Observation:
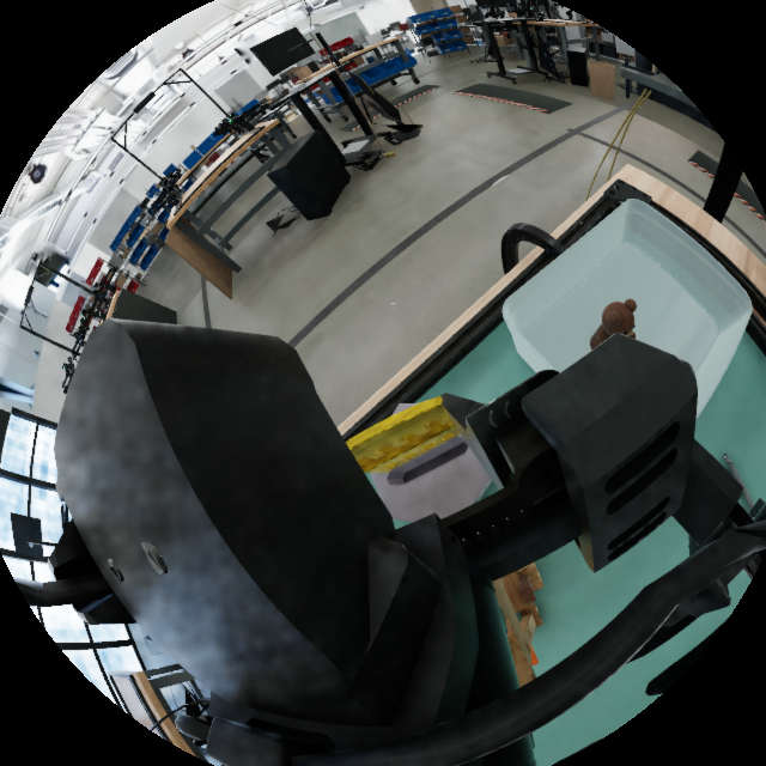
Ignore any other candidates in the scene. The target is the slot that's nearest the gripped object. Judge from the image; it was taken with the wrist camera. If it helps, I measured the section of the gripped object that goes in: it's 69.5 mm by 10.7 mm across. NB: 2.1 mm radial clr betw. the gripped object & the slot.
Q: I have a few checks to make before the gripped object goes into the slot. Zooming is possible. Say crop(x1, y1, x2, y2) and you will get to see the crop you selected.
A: crop(280, 380, 470, 570)
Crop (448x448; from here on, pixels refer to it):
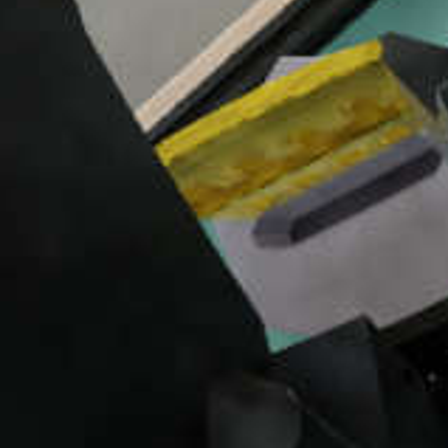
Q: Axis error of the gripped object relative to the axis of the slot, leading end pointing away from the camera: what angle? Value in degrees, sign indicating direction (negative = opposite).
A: 1
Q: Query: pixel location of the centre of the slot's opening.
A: [345, 195]
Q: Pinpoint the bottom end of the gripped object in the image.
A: [338, 167]
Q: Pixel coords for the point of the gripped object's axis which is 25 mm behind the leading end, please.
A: [315, 159]
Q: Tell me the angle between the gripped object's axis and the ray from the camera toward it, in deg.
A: 16
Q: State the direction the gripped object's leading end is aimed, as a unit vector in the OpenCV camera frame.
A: [0.39, 0.31, 0.87]
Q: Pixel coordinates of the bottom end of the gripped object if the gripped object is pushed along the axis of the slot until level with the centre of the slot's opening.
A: [350, 172]
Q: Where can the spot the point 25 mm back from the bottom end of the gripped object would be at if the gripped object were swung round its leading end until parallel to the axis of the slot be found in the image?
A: [313, 159]
